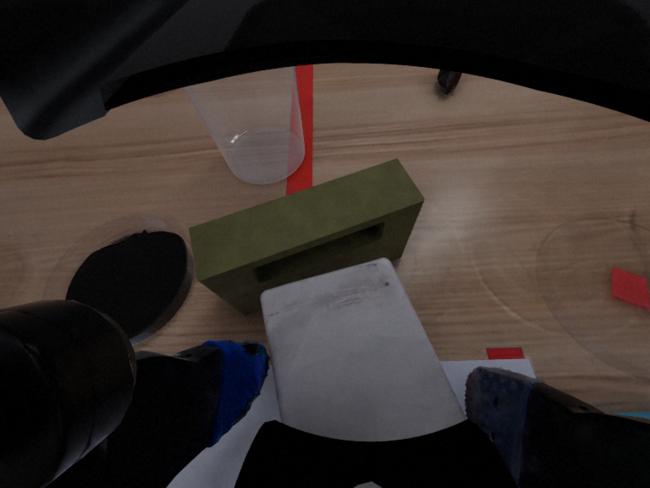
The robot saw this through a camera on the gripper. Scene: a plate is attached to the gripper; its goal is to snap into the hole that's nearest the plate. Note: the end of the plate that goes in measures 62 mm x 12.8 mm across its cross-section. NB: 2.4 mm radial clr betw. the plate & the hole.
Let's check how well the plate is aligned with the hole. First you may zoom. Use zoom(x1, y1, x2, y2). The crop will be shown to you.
zoom(140, 198, 430, 488)
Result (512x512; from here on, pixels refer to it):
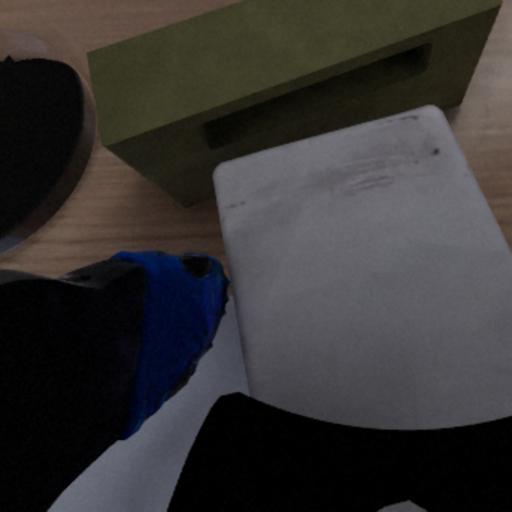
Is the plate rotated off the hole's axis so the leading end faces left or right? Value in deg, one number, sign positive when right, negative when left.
3
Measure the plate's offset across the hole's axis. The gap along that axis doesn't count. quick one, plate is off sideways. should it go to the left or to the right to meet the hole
to the right
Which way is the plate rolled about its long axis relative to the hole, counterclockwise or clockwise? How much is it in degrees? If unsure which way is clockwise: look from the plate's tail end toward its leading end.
3° clockwise
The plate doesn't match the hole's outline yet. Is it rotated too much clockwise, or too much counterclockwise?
It's rotated too much clockwise.
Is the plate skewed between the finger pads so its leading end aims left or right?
Left
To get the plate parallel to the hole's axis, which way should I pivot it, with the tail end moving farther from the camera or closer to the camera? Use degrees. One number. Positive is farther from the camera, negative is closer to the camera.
6
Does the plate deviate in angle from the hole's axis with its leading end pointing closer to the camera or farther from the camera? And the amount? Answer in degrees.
6° farther
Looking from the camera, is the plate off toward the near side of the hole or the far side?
Far side
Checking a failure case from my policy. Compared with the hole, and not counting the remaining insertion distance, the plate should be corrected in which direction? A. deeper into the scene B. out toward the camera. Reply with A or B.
B
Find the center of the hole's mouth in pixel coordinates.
x=319, y=97
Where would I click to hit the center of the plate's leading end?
x=328, y=140
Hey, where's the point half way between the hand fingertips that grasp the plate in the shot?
x=389, y=295
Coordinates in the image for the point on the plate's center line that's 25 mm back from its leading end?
x=356, y=228
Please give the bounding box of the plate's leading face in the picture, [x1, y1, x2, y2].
[211, 99, 437, 180]
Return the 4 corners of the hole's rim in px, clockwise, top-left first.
x=192, y=127, x=433, y=40, x=426, y=72, x=211, y=150
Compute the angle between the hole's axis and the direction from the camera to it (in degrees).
64
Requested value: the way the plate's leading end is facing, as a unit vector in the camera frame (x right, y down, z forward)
[-0.27, -0.79, 0.55]
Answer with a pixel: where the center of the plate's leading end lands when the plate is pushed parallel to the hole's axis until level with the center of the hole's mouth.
x=313, y=103
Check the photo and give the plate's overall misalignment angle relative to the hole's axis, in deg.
7
